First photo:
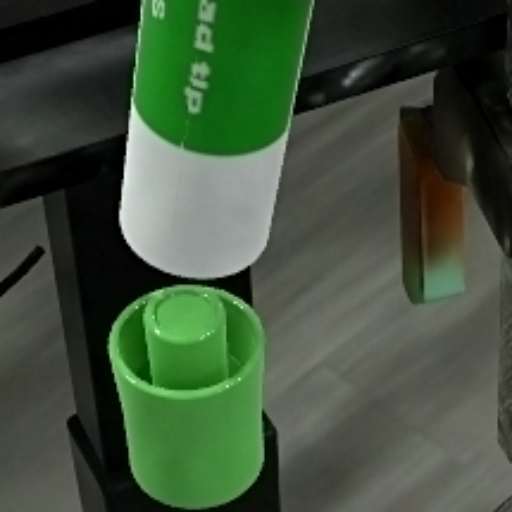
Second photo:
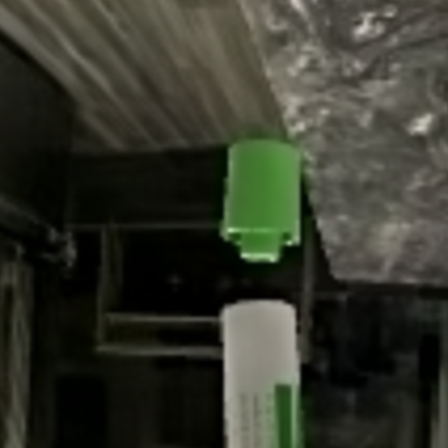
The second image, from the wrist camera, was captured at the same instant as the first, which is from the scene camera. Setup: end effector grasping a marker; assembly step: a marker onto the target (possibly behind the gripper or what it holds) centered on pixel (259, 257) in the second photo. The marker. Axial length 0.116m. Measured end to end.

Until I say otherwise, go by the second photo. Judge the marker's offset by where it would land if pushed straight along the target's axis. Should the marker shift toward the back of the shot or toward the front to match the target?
Toward the back

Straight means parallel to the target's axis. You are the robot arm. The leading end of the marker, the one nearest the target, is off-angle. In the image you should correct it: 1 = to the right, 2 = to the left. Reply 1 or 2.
1

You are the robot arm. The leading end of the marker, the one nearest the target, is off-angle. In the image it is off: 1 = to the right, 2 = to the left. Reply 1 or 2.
2

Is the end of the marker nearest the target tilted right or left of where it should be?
left

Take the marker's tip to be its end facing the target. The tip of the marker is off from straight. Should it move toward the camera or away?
toward

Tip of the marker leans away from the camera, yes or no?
Yes
